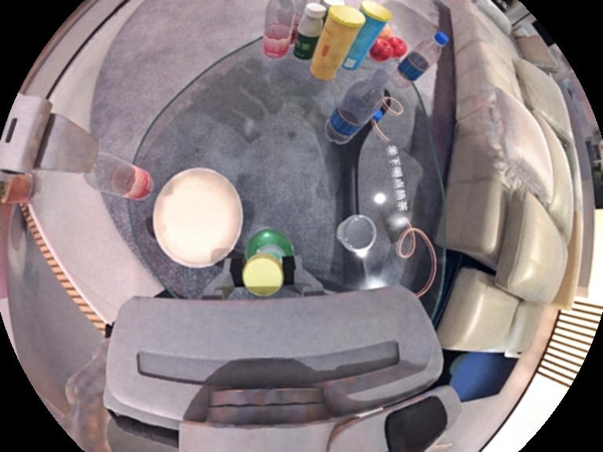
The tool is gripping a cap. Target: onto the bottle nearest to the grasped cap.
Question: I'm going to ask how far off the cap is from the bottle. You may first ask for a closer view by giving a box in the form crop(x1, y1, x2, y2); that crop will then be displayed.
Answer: crop(210, 220, 310, 320)
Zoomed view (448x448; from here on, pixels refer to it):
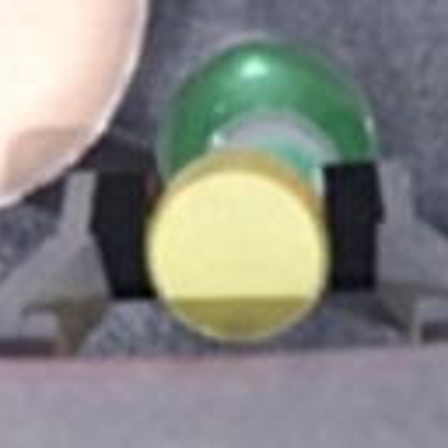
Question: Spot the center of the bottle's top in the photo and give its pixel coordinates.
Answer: (271, 189)
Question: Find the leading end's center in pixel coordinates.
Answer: (241, 233)
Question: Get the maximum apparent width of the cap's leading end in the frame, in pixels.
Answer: 171 px
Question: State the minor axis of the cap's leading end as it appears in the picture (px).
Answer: 165 px
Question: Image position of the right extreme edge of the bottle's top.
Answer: (331, 189)
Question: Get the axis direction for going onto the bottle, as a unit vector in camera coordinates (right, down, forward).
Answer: [-0.16, 0.01, 0.99]
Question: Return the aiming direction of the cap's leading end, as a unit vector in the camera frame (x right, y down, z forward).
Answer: [-0.13, 0.02, 0.99]
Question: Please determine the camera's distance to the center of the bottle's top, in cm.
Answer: 20.9 cm
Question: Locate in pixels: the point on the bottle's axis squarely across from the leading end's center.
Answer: (274, 219)
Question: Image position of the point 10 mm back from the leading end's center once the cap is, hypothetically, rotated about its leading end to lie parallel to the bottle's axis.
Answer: (240, 244)
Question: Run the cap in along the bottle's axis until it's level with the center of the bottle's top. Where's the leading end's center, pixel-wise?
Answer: (243, 201)
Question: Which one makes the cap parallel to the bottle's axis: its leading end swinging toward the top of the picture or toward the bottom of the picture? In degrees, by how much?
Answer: up, 1°
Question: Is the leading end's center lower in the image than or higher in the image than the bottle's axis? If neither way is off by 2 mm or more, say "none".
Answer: lower
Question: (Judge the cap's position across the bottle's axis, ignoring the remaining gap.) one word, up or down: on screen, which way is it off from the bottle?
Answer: down
